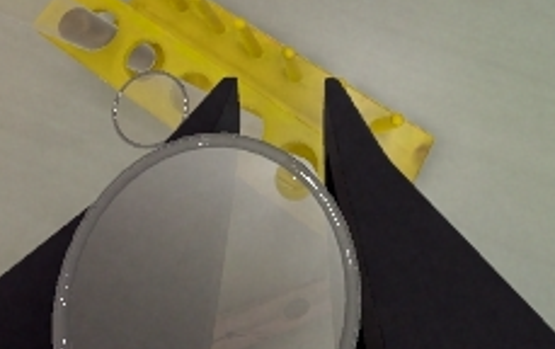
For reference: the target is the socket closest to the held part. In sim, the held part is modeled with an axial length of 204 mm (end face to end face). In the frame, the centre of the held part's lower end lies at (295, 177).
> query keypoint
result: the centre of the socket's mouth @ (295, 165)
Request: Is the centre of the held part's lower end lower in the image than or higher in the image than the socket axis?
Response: lower
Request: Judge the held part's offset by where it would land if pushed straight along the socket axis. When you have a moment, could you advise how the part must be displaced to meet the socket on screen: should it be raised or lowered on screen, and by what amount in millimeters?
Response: Raised, 5.4 mm
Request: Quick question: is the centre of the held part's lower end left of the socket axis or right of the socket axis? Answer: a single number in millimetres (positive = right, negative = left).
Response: 0.2
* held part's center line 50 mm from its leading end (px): (292, 182)
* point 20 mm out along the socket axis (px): (294, 166)
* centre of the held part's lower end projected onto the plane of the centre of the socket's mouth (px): (296, 177)
